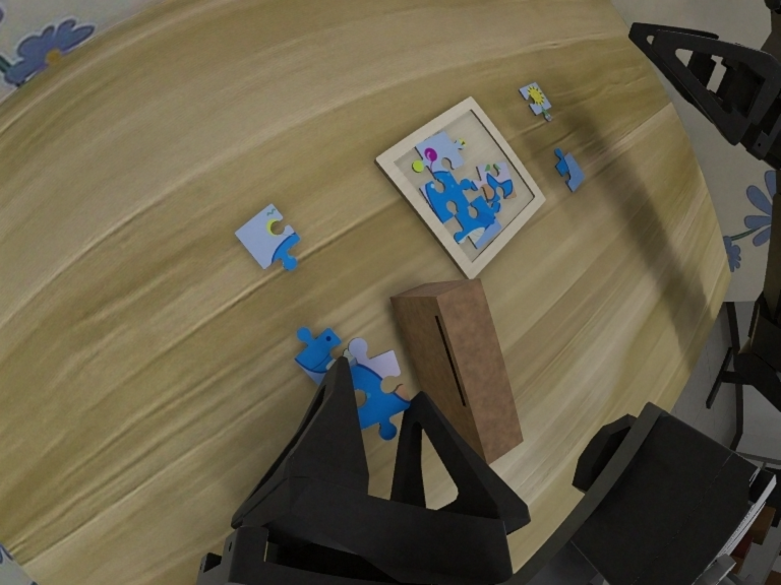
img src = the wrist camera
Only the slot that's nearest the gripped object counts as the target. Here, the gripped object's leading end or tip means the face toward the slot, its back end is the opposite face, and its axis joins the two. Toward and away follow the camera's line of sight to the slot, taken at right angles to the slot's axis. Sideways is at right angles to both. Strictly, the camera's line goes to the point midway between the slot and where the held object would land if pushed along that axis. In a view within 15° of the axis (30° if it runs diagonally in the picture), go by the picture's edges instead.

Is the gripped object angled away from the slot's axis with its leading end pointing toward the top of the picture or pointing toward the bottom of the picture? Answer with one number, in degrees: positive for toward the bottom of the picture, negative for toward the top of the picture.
1

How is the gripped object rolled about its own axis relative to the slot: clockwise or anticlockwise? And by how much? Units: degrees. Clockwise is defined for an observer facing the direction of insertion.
0°

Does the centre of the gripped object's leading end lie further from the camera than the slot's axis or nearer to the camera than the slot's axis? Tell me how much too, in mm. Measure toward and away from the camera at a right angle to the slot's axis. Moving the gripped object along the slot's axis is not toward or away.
10.2 mm nearer

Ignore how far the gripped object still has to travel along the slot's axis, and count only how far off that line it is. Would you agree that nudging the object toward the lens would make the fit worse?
Yes

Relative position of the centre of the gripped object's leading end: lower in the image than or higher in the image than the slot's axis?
Higher

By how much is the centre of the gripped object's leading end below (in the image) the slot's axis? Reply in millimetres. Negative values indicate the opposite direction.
-4.1
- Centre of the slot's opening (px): (451, 363)
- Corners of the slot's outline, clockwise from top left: (434, 315), (437, 315), (466, 407), (463, 406)
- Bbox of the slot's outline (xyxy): [434, 315, 466, 407]
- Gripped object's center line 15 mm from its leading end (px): (373, 391)
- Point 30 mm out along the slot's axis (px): (401, 387)
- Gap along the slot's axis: 30.9 mm
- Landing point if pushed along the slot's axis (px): (455, 352)
